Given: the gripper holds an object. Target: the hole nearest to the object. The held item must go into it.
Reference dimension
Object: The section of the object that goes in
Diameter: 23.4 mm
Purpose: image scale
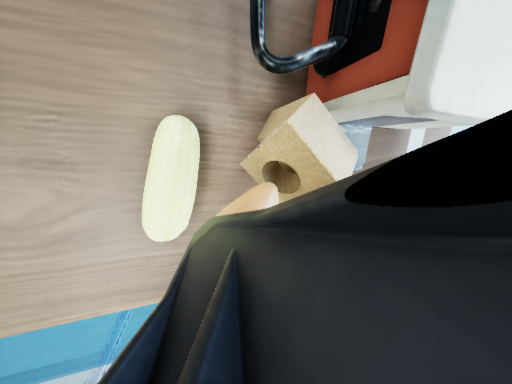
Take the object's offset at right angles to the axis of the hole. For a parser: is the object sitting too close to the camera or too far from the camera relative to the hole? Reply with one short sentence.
It is too close to the camera.
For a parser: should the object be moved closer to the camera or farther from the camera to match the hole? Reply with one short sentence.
It should be moved farther from the camera.
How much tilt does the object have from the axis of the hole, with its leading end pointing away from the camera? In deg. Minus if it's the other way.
-9
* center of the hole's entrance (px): (280, 178)
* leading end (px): (272, 184)
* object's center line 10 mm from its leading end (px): (263, 199)
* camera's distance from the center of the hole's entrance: 9.8 cm
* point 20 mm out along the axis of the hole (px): (263, 202)
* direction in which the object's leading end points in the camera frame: [0.49, -0.77, 0.41]
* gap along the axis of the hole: 11.1 mm
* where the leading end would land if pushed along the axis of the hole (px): (281, 171)
